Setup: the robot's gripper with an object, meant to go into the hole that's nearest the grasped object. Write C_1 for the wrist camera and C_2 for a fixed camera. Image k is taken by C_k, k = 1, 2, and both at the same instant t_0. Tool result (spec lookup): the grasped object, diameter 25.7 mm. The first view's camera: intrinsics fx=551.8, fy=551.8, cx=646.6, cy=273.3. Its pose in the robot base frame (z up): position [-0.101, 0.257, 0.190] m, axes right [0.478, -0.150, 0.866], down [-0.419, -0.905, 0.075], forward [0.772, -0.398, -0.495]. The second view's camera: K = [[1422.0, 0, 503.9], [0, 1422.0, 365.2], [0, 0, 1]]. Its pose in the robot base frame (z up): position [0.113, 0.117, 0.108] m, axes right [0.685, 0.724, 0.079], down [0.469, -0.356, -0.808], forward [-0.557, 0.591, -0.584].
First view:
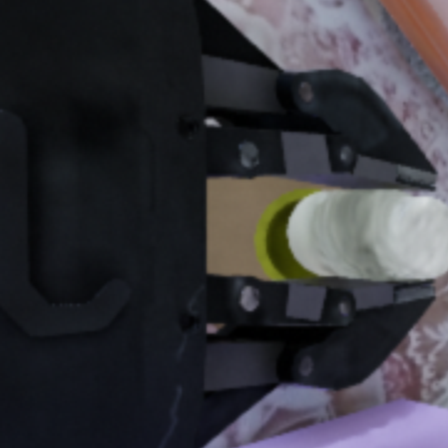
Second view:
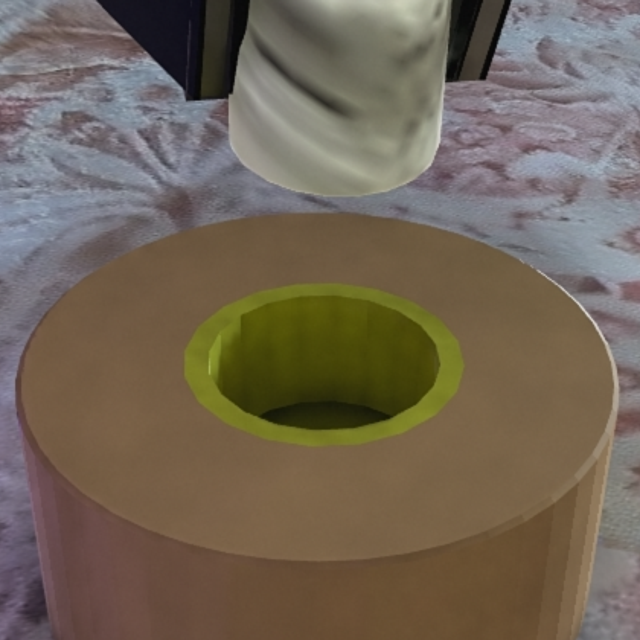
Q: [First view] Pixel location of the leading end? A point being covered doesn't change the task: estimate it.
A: (329, 233)
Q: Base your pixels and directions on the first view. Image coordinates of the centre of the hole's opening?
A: (313, 241)
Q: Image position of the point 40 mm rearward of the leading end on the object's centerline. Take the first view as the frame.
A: (421, 237)
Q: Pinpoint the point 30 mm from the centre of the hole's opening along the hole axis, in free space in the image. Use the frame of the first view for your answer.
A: (367, 246)
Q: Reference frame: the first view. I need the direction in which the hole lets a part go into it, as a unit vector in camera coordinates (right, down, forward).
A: [-0.87, -0.07, 0.50]
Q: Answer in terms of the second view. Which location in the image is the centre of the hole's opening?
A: (325, 358)
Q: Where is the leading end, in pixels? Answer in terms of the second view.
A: (334, 148)
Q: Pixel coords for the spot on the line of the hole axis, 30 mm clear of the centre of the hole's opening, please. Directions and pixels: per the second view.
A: (326, 150)
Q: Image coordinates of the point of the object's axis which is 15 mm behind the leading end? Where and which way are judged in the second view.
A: (338, 36)
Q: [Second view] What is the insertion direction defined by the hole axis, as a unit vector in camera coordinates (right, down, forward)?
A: [-0.08, 0.81, 0.58]
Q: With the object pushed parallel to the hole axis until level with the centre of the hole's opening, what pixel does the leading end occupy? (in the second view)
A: (332, 315)
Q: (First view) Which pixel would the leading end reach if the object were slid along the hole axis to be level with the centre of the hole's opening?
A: (284, 230)
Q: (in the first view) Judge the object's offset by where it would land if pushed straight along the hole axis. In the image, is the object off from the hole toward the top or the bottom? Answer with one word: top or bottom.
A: top
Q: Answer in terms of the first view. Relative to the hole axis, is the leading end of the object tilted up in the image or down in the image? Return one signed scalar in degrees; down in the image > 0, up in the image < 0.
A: 1
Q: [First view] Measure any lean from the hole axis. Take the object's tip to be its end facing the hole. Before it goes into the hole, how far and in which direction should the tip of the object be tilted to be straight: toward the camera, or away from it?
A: 2° away from the camera
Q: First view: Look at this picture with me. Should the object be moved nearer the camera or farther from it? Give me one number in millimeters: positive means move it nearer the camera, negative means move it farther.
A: -9.4 mm
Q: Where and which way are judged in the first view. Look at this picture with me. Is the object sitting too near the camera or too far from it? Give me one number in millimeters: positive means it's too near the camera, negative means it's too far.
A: +9.4 mm
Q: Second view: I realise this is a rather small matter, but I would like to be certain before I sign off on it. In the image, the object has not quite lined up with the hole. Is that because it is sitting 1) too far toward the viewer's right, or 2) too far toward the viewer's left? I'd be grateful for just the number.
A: 1
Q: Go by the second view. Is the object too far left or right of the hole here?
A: right
